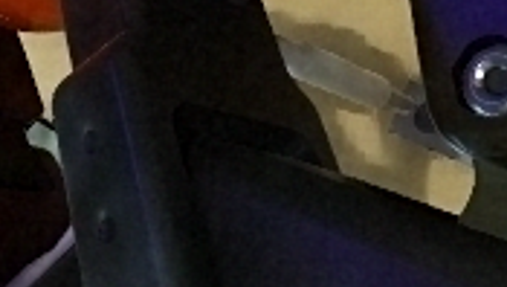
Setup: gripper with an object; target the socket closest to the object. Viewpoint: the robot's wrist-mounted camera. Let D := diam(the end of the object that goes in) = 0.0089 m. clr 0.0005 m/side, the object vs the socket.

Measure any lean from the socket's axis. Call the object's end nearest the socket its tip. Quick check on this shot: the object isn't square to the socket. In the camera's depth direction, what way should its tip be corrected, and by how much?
Away from the camera, 8°
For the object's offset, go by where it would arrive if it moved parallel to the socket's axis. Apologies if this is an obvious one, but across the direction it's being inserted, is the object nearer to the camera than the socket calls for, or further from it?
nearer
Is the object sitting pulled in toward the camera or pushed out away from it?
Pulled in toward the camera, 2.2 mm.
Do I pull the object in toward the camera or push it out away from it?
Push it out away from the camera, 2.2 mm.
